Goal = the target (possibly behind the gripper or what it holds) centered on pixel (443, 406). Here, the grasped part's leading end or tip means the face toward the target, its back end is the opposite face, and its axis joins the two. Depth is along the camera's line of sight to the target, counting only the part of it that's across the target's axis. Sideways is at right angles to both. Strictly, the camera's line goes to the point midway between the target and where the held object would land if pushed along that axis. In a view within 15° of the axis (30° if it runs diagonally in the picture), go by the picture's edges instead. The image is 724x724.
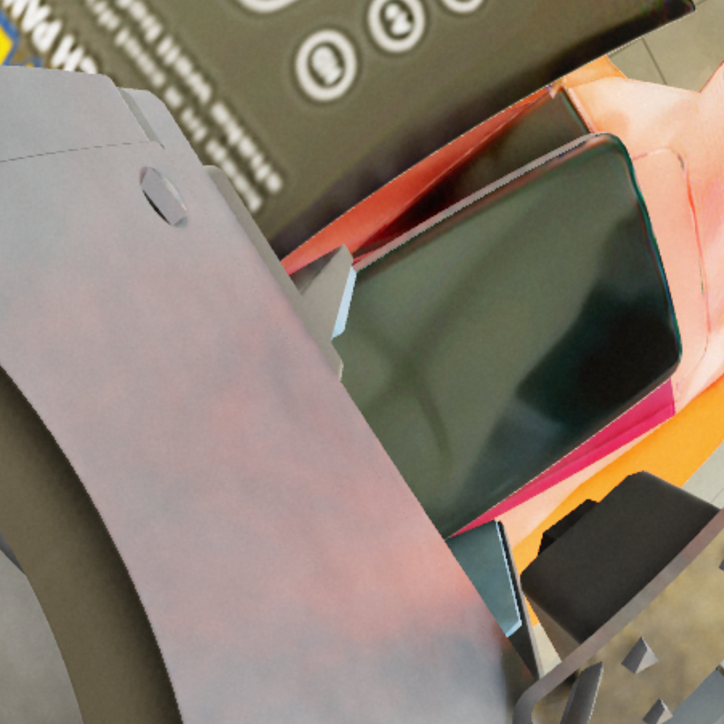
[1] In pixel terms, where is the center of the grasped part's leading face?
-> [445, 385]

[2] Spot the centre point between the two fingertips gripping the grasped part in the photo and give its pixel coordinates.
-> [384, 433]

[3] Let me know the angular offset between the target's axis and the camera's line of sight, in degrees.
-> 31.7 degrees

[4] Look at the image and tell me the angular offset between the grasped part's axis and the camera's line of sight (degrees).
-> 30.1 degrees

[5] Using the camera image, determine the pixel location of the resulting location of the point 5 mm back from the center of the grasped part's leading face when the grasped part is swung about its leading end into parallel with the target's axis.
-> [453, 391]

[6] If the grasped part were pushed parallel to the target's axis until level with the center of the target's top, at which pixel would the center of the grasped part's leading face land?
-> [437, 378]

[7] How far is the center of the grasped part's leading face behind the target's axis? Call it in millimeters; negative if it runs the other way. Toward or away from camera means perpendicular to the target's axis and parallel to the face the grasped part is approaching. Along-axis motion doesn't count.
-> -7.5

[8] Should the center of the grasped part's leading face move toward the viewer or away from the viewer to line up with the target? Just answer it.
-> away

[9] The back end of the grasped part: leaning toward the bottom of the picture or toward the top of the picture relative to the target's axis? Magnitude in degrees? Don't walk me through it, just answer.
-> up, 3.3 degrees

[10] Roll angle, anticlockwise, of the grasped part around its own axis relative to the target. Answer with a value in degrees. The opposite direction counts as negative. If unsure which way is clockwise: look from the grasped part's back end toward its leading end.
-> +8.8

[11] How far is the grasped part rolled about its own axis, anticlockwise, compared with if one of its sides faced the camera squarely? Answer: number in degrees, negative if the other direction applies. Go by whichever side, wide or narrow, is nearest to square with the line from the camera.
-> -26.6
